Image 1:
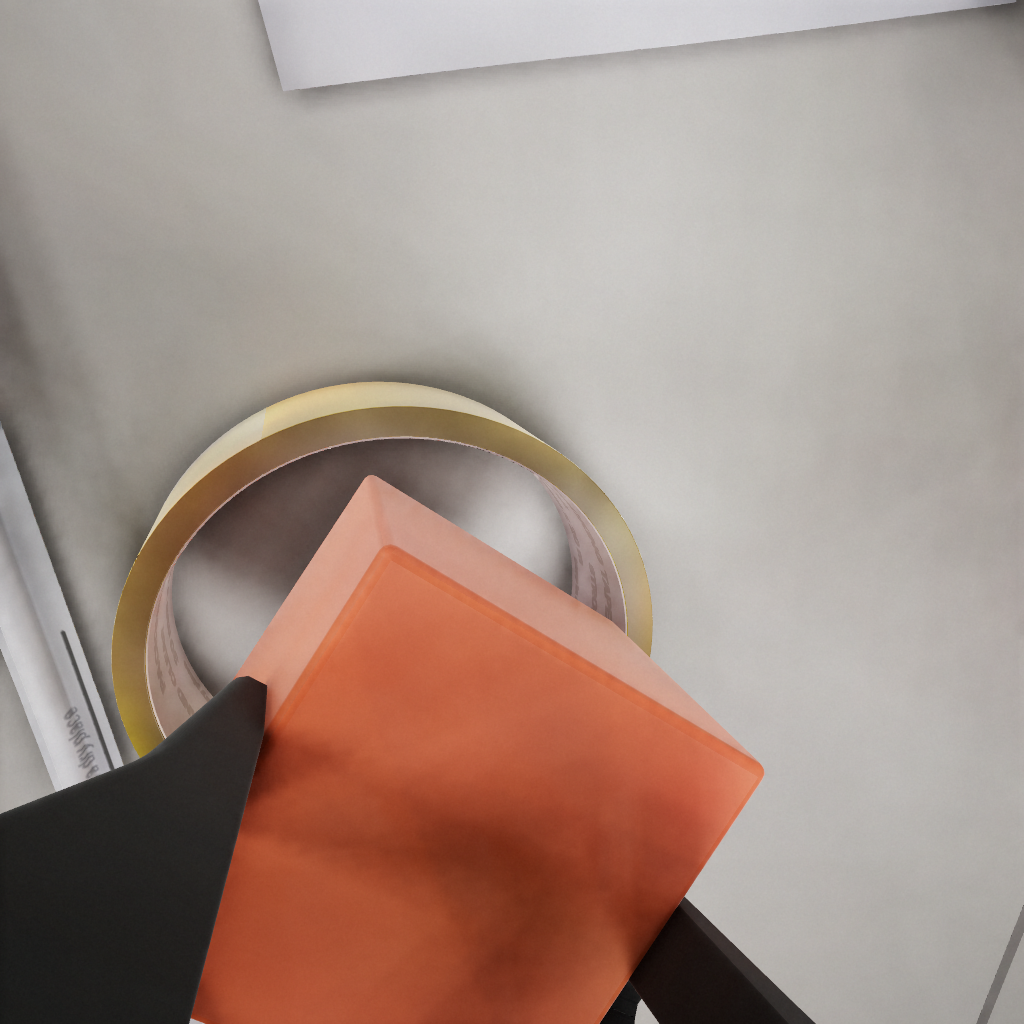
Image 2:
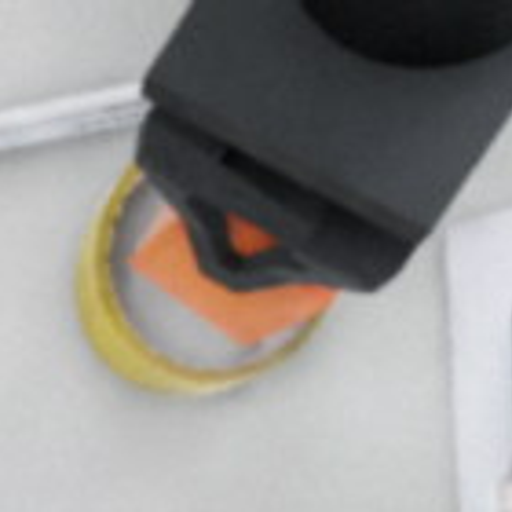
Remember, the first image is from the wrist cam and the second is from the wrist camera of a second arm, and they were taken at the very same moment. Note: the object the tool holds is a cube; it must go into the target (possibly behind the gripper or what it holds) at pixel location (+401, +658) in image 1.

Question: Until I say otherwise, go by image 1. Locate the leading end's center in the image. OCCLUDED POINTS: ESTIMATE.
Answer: (411,683)

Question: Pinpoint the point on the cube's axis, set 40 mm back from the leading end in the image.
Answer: (440,822)

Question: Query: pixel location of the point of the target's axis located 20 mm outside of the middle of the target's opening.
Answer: (416,721)

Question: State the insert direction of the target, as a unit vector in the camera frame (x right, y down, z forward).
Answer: [-0.23, -0.28, 0.93]

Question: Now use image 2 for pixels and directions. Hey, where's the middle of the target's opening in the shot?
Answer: (222,249)

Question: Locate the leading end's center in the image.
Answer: (225,246)

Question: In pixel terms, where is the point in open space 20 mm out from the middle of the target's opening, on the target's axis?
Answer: (246,229)

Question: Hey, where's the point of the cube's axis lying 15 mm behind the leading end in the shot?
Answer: (248,229)

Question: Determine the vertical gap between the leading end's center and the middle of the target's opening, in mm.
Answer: 6 mm

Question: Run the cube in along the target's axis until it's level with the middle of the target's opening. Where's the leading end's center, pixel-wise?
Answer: (218,252)

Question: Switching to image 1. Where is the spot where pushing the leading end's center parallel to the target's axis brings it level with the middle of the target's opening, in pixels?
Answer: (407,665)

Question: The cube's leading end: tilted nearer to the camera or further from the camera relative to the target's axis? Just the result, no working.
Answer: further

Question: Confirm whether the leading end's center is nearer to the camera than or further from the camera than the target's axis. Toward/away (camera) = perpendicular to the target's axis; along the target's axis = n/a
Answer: further

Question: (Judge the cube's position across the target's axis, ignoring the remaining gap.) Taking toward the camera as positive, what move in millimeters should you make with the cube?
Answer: 1 mm

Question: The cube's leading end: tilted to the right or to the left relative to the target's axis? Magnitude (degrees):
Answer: right, 1°

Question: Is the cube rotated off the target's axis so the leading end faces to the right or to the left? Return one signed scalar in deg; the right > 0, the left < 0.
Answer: 1
